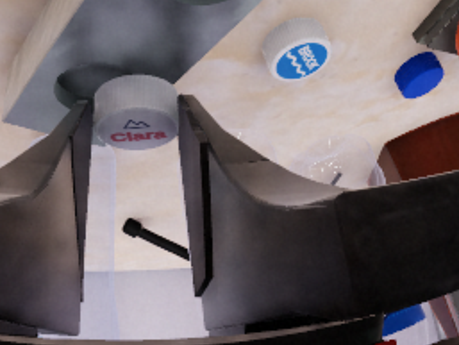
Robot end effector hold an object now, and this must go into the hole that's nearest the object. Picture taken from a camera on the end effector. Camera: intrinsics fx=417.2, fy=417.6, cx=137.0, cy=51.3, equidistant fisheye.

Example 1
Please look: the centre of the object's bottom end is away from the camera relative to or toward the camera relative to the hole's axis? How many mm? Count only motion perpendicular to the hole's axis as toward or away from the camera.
away, 2.2 mm
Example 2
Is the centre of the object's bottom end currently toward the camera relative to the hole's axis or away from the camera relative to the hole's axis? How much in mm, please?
away, 2.2 mm
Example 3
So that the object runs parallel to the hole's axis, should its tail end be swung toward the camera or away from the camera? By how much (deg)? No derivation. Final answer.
0 degrees
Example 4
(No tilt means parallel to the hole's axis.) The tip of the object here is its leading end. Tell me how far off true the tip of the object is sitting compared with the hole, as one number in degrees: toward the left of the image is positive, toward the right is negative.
-4°
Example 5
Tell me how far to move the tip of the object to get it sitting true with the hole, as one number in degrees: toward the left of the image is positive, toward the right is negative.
4°
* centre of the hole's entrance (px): (96, 90)
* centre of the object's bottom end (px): (136, 100)
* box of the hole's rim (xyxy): [53, 62, 139, 113]
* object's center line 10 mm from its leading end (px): (137, 124)
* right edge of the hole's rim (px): (139, 87)
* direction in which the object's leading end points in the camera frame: [-0.02, -0.75, 0.66]
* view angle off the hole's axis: 54 degrees
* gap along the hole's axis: 4.1 mm
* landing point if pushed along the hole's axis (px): (135, 91)
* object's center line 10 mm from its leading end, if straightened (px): (139, 124)
